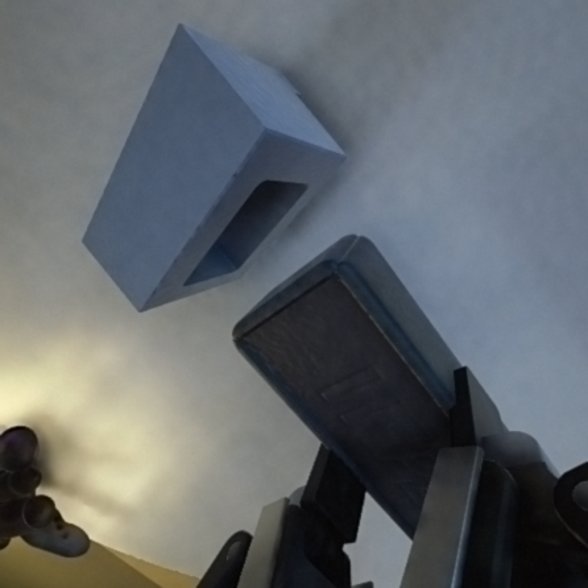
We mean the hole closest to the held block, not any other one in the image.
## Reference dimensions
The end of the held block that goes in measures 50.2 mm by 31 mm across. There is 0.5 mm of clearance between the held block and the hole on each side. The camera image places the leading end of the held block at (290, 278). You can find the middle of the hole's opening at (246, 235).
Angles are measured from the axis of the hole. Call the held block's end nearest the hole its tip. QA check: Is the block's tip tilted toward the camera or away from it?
The tip is tilted 13° toward the camera.

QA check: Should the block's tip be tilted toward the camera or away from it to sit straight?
The tip should be tilted 13° away from the camera.

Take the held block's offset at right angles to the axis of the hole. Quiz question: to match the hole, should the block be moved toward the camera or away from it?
Away from it

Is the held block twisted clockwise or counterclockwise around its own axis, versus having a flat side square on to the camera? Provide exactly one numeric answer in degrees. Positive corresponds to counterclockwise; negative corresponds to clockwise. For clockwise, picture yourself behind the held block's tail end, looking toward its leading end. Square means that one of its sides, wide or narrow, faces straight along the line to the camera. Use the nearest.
+32

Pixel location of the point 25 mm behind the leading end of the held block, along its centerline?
(337, 336)

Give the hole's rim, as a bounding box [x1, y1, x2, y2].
[180, 179, 311, 288]

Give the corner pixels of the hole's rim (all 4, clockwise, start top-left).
(261, 179), (311, 184), (237, 270), (180, 288)

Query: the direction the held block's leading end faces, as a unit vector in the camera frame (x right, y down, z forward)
[-0.61, -0.76, -0.21]

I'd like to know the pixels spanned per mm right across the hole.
2.8

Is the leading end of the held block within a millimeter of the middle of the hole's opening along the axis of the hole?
no

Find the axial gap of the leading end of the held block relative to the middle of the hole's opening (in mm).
24.3 mm

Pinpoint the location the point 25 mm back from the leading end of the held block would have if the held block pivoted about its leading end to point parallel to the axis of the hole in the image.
(339, 338)

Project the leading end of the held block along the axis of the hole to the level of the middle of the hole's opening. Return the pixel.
(243, 220)
